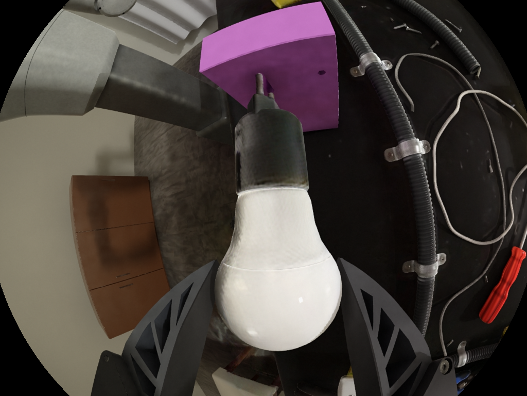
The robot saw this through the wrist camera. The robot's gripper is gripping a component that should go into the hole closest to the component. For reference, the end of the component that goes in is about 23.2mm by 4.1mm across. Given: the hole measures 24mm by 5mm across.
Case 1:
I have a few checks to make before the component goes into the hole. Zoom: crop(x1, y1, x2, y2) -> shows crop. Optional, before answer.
crop(170, 50, 360, 240)
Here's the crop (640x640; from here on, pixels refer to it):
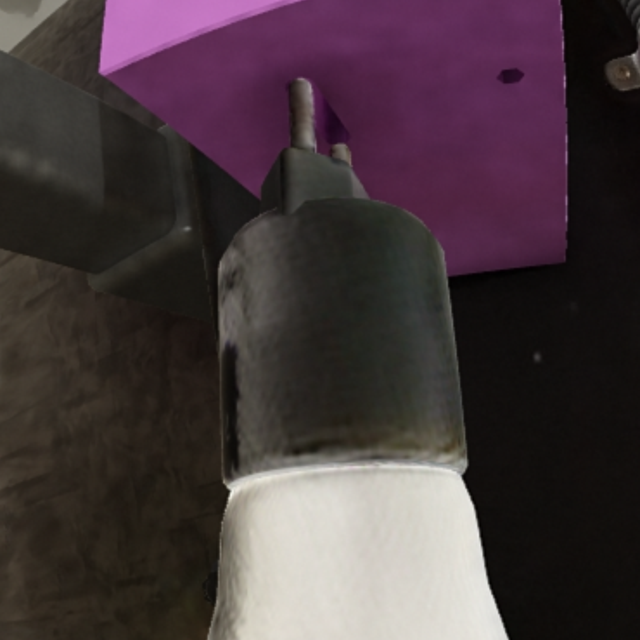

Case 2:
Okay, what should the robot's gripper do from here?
Swing the component's rear end 8 degrees away from the camera, pivoting on its leading end. Move the component 3 mm away from the camera. Then slide it straight in.

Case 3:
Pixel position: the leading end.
(320,117)

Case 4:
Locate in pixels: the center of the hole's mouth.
(320,113)

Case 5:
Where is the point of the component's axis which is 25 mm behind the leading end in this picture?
(330,239)

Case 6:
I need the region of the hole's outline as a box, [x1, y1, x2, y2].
[285, 77, 350, 144]

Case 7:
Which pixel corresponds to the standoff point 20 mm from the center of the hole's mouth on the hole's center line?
(329,212)

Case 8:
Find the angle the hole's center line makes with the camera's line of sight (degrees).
56

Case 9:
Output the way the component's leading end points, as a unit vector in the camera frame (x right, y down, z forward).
[-0.06, -0.99, 0.13]

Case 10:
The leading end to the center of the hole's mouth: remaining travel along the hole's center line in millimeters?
3 mm

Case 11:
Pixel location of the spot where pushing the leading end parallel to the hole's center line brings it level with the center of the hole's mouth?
(319,105)
